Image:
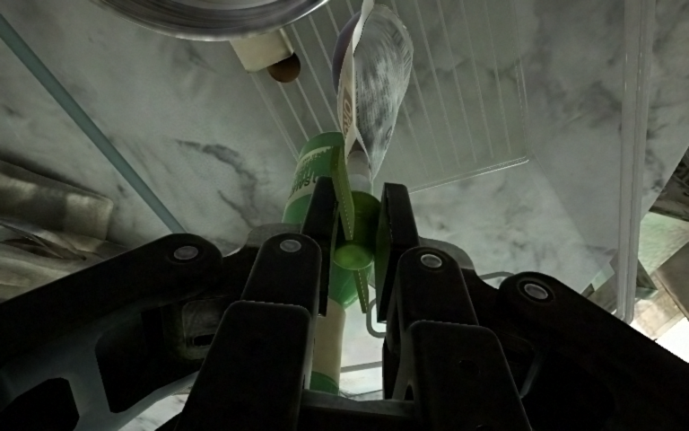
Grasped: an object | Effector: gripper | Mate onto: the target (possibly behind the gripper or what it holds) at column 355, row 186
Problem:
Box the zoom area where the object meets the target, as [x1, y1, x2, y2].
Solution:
[290, 150, 410, 270]
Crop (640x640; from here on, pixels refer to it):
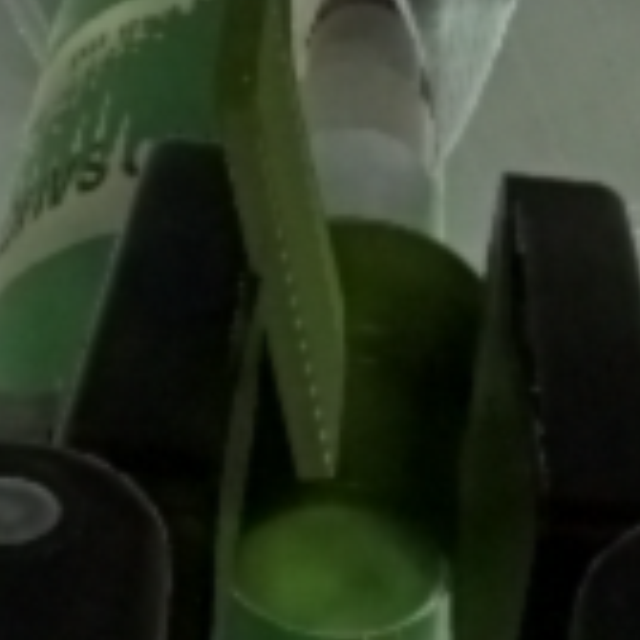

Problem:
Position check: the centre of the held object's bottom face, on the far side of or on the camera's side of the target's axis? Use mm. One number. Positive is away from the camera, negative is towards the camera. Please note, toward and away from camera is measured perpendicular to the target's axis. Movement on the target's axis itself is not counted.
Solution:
+2

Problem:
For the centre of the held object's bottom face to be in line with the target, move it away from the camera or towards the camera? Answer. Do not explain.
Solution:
towards

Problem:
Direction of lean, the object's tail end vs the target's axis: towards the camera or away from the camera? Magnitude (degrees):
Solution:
away, 5°

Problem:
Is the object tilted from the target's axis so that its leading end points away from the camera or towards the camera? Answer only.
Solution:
towards

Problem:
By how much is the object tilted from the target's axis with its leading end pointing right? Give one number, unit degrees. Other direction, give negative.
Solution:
+1

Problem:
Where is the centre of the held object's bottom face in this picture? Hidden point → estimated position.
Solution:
(351, 304)

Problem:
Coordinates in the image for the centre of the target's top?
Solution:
(351, 193)

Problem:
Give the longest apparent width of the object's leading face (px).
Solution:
285 px

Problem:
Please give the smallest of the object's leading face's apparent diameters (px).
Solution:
202 px

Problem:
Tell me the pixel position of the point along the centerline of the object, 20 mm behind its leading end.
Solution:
(332, 566)

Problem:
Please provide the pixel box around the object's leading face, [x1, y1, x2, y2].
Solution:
[209, 198, 495, 402]

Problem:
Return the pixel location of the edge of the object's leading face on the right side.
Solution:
(494, 314)

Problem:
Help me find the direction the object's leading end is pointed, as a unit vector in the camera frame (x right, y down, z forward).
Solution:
[0.07, -0.71, 0.70]

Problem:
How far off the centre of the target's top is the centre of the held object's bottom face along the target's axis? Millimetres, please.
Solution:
8 mm

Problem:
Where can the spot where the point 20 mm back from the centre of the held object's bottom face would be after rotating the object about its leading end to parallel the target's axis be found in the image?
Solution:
(337, 542)

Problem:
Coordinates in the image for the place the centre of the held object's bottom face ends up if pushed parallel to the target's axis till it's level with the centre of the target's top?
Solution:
(356, 225)
